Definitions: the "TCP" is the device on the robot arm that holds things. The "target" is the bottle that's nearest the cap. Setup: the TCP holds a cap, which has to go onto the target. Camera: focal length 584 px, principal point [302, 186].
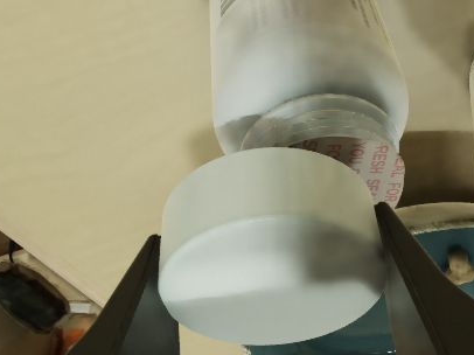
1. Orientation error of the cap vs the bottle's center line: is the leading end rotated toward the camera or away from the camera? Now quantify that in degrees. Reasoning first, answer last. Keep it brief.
If it were straight, the cap would be seen about 52° from end-on
It's seen about 51° from end-on
Its rear end leans 52 - 51 = 1° toward the camera, so its leading end points away from the camera
=> Away, 1°

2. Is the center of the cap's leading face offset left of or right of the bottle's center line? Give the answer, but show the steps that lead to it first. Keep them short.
Leading end at [270, 222], bottle at [328, 196]
Gap along the axis ≈ 9.4 mm
Pushed straight on, it lands at [266, 189]
Its miss has a component of 59.8 px left
Scale that way ≈ 4.44 px/mm
Offset = 59.8 / 4.44 = 13.5 mm
=> Left

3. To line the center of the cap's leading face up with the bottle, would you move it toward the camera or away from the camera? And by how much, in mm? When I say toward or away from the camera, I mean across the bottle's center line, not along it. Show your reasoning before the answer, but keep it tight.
Leading end at [270, 222], bottle at [328, 196]
Gap along the axis ≈ 9.4 mm
Pushed straight on, it lands at [266, 189]
Its miss has a component of 16.3 px toward the camera
Scale that way ≈ 2.86 px/mm
Offset = 16.3 / 2.86 = 5.7 mm
=> Away, 5.7 mm
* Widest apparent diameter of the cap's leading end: 211 px
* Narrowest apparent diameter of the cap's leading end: 135 px
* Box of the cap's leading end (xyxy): [162, 146, 374, 281]
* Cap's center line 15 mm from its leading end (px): [274, 282]
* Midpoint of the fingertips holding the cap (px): [276, 242]
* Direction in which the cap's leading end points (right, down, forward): [-0.10, -0.73, 0.67]
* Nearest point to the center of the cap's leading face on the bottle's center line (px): [334, 229]
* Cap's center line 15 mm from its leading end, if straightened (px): [276, 283]
